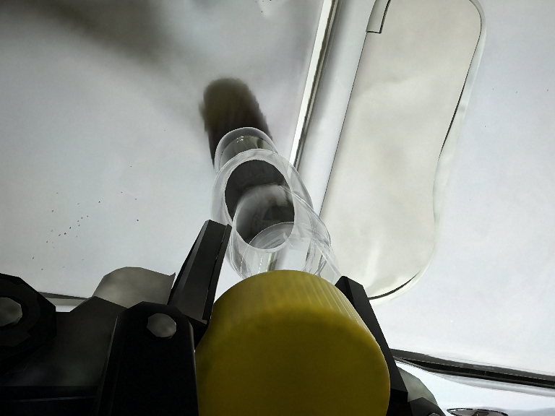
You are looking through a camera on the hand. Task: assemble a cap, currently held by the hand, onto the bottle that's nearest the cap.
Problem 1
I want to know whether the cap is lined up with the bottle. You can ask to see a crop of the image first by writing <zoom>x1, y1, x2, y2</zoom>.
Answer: <zoom>150, 116, 450, 416</zoom>
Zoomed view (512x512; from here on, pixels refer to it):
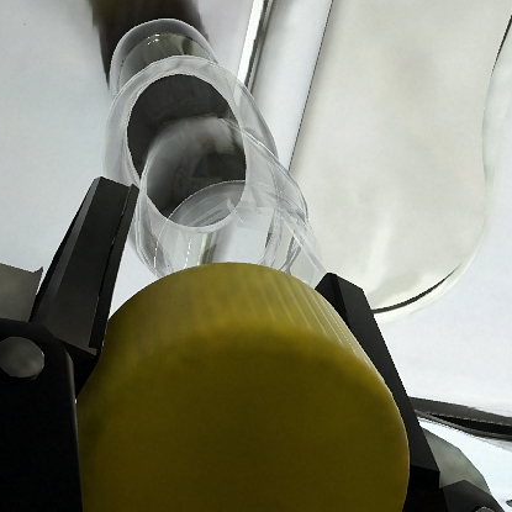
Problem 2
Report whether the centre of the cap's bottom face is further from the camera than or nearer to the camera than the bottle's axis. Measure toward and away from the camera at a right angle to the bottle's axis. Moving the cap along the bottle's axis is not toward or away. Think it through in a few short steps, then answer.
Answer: Leading end at [222, 394], bottle at [253, 298]
Gap along the axis ≈ 30.5 mm
Pushed straight on, it lands at [198, 290]
Its miss has a component of 24.6 px nearer to the camera
Scale that way ≈ 5.3 px/mm
Offset = 24.6 / 5.3 = 4.6 mm
So: Nearer
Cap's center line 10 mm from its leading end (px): [235, 449]
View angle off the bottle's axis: 27 deg
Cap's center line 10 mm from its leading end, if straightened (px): [234, 449]
